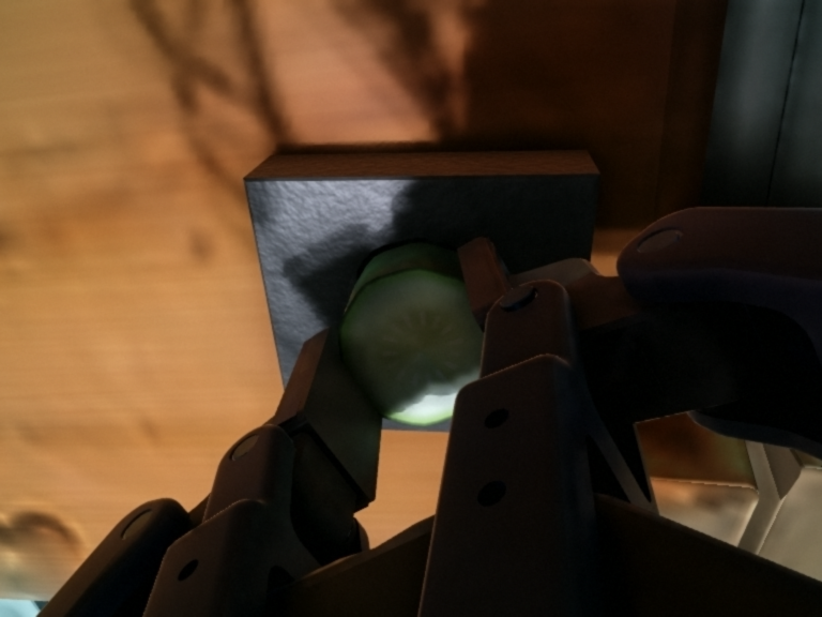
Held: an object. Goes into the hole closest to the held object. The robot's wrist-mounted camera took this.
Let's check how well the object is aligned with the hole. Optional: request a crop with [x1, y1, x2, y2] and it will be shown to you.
[290, 160, 570, 440]
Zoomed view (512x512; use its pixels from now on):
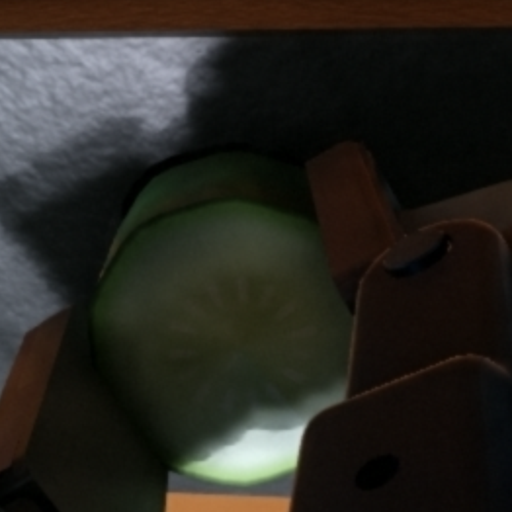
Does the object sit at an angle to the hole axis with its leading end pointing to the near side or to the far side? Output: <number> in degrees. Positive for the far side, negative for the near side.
10.1
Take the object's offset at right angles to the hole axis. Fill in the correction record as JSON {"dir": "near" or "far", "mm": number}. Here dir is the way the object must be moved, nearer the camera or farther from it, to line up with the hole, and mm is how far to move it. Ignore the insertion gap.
{"dir": "far", "mm": 2.9}
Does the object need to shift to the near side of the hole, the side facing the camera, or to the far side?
far
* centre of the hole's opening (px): [245, 278]
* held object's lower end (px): [242, 284]
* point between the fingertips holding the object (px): [236, 299]
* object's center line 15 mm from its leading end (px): [241, 330]
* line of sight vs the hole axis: 30.5°
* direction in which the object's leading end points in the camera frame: [0.03, -0.35, 0.94]
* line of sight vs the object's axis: 21.1°
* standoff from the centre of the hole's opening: 6.7 mm
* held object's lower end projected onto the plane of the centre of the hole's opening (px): [247, 260]
